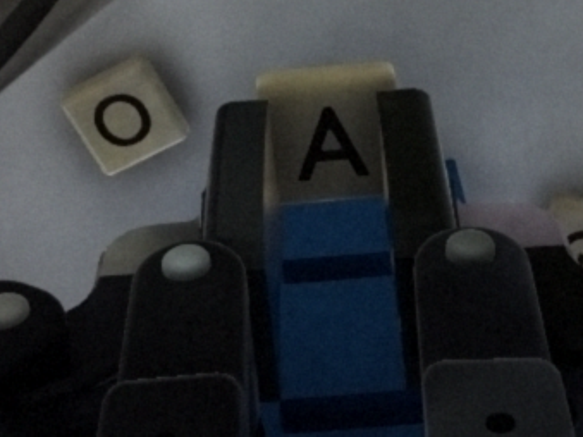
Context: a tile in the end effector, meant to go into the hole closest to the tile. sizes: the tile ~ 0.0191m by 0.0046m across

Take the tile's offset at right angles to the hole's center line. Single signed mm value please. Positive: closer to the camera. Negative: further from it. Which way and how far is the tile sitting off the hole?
-4
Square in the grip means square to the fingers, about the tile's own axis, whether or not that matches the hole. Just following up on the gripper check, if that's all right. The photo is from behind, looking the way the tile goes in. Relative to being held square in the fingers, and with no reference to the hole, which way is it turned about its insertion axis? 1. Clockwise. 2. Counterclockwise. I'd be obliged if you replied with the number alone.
2
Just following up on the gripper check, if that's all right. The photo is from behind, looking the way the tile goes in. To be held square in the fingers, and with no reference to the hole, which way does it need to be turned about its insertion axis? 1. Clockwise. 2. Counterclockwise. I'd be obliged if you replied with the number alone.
1
